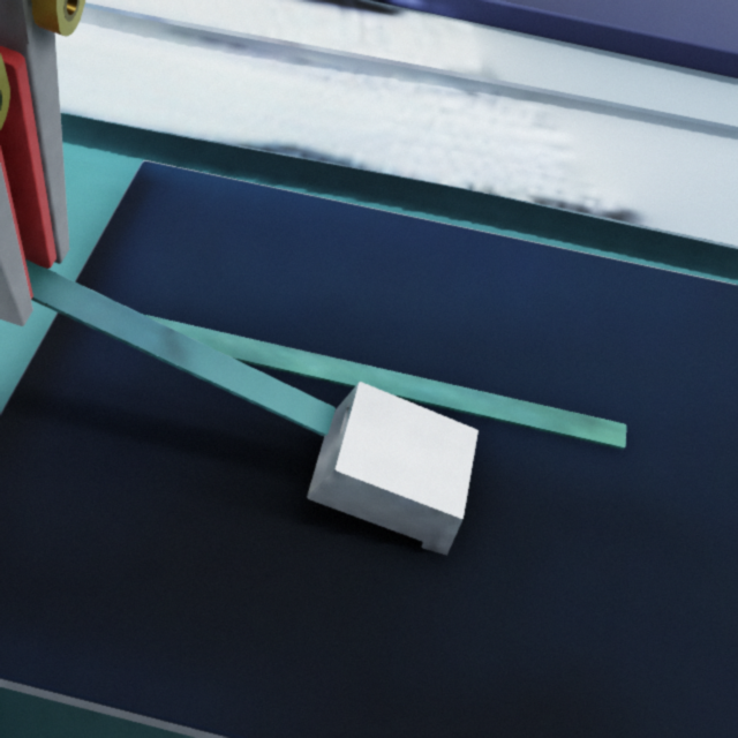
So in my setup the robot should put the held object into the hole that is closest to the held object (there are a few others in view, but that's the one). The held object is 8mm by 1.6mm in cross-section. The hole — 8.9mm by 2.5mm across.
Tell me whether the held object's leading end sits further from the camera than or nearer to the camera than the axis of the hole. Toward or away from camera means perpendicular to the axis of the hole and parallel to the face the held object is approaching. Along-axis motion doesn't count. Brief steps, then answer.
Leading end at [330, 422], hole at [344, 419]
Gap along the axis ≈ 2.1 mm
Pushed straight in, it lands at [338, 425]
Its miss has a component of 3.5 px further from the camera
Scale that way ≈ 0.81 px/mm
Offset = 3.5 / 0.81 = 4.3 mm
Answer: Further

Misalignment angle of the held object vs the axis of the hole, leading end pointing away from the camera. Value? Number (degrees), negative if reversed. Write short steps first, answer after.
If it were straight, the held object would be seen about 79° from end-on
It's seen about 73° from end-on
Its rear end leans 79 - 73 = 6° nearer to the camera, so its leading end points further from the camera
Answer: 6

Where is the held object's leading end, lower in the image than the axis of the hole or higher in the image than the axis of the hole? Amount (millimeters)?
2.0 mm lower

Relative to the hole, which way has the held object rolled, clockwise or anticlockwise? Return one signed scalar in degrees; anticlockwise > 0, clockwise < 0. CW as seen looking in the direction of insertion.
-2

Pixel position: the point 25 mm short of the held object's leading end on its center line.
[240, 379]

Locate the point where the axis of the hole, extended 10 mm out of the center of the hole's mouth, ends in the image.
[307, 404]

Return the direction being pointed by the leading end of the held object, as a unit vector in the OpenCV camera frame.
[0.85, 0.43, 0.30]

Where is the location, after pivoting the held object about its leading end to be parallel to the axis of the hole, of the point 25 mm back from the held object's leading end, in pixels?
[236, 385]

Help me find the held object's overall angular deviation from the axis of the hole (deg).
7
